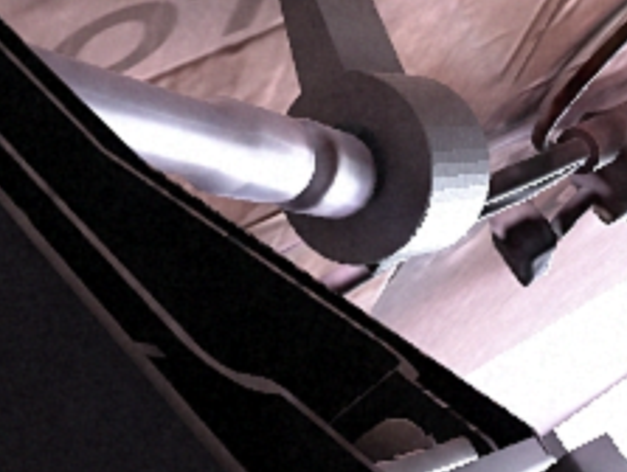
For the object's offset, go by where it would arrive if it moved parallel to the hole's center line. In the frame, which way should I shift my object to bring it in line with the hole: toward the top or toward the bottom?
top
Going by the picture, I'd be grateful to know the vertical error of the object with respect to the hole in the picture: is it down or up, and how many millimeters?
Down, 1.7 mm
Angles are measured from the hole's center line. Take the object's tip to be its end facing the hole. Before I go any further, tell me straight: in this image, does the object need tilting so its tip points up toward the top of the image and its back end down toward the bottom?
Yes
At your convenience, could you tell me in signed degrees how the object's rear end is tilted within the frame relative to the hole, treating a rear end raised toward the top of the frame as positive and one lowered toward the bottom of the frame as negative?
+5.7°
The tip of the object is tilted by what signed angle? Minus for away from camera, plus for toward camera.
-13.4°
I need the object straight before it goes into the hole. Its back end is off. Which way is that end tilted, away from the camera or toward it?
Toward the camera.
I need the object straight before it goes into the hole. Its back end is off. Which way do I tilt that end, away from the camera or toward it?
Away from the camera.
